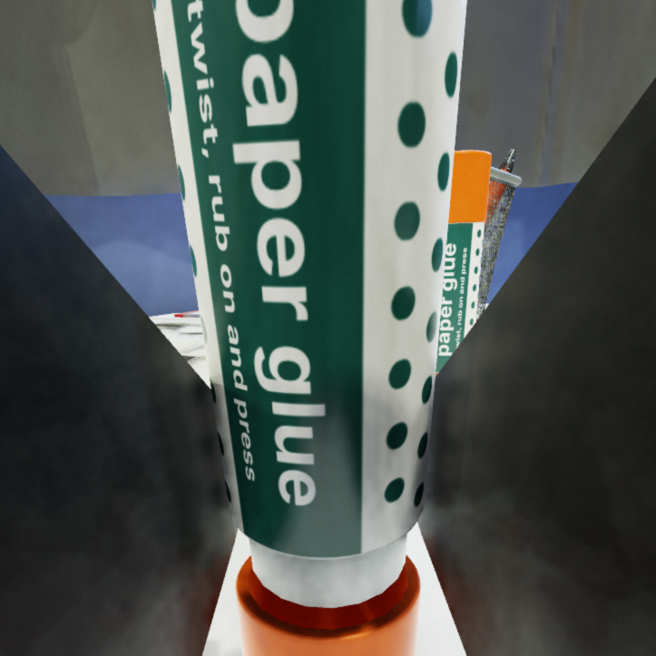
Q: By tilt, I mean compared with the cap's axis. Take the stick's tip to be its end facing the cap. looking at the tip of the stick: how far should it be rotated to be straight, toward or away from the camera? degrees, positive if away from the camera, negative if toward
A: -7.5°

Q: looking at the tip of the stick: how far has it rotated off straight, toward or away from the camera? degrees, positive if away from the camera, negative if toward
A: +7.5°

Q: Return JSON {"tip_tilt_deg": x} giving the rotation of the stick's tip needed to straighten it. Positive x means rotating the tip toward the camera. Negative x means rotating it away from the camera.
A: {"tip_tilt_deg": 7.5}
